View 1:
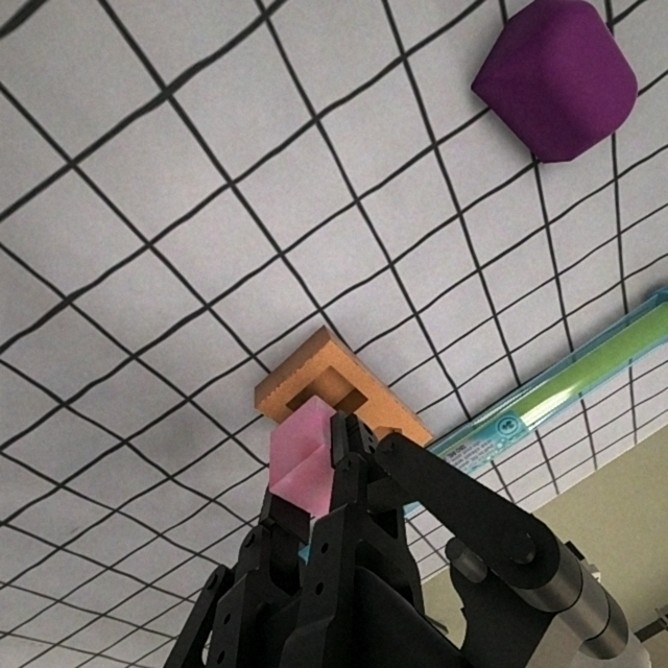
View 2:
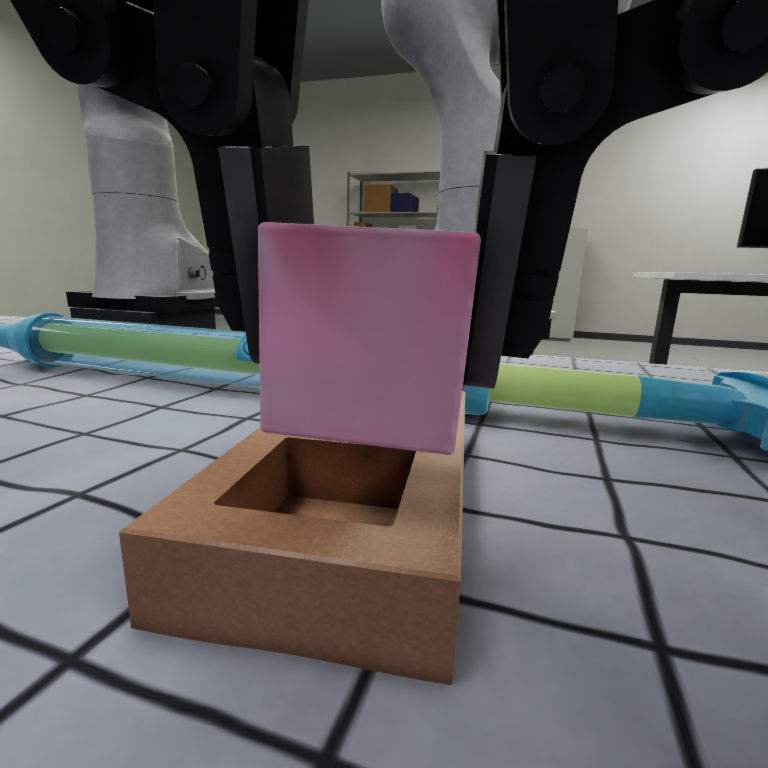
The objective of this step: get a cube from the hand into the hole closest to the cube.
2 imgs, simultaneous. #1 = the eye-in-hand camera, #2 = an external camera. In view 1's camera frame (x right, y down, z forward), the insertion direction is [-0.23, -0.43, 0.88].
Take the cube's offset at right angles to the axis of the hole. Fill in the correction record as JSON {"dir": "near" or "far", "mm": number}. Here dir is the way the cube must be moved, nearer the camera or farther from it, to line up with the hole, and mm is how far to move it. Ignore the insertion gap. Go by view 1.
{"dir": "near", "mm": 1}
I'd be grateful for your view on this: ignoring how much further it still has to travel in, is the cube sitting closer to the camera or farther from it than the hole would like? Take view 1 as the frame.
farther
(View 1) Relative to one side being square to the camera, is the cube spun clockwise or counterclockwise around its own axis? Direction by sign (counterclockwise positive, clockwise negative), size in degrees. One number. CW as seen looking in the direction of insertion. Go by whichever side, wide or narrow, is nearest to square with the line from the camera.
35
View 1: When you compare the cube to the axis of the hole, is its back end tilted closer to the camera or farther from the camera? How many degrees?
Closer, 1°
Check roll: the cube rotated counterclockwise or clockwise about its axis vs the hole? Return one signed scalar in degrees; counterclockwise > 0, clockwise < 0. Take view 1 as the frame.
1
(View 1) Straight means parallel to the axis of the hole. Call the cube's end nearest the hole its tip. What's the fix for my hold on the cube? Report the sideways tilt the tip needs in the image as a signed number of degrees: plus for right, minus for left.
-3°
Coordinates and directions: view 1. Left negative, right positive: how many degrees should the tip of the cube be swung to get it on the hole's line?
-3°
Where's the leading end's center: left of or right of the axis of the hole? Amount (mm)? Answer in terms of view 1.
Left, 12 mm
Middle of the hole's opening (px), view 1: [328, 402]
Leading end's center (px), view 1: [314, 430]
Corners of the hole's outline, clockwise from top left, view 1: [284, 405], [330, 364], [369, 399], [326, 435]
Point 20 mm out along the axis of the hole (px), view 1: [336, 425]
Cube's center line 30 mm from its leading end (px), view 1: [323, 477]
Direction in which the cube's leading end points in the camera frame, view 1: [-0.18, -0.43, 0.89]
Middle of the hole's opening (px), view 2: [329, 473]
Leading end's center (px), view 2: [373, 410]
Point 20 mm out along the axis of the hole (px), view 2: [329, 387]
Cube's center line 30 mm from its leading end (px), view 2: [382, 257]
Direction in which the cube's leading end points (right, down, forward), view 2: [-0.06, 0.96, 0.28]
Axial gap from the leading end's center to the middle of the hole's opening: 17 mm
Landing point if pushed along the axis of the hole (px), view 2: [371, 487]
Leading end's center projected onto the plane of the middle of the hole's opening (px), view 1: [309, 409]
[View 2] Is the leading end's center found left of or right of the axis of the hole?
Right
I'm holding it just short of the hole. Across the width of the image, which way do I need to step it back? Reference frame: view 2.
To the left.
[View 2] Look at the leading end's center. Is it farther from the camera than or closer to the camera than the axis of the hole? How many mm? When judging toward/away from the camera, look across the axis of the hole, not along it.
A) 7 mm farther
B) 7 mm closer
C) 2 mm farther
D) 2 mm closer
B
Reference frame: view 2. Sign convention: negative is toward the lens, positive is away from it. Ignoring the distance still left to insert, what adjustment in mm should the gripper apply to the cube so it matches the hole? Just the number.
7
